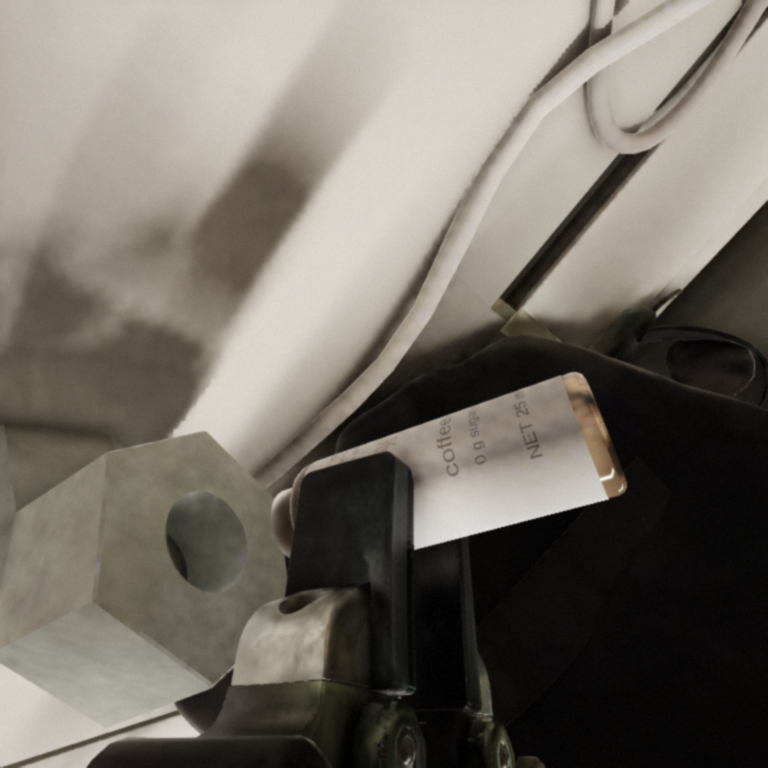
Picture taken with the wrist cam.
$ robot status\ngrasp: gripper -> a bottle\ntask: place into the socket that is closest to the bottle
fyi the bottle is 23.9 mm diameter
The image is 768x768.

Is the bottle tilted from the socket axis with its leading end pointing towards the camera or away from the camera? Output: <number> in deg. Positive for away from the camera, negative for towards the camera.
-1
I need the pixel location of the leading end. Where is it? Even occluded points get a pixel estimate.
(293, 524)
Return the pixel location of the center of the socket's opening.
(209, 539)
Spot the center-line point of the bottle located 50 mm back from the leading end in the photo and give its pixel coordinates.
(501, 461)
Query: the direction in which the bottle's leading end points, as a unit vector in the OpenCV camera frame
[-0.88, 0.34, 0.33]
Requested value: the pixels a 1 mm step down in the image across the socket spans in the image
4.2
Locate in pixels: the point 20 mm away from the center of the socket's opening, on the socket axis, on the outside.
(271, 507)
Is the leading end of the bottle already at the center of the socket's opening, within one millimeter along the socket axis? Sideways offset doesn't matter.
No
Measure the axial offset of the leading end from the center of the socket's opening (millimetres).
21.3 mm
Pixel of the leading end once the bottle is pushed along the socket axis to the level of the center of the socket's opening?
(226, 557)
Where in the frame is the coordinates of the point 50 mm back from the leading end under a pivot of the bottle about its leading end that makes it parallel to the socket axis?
(485, 429)
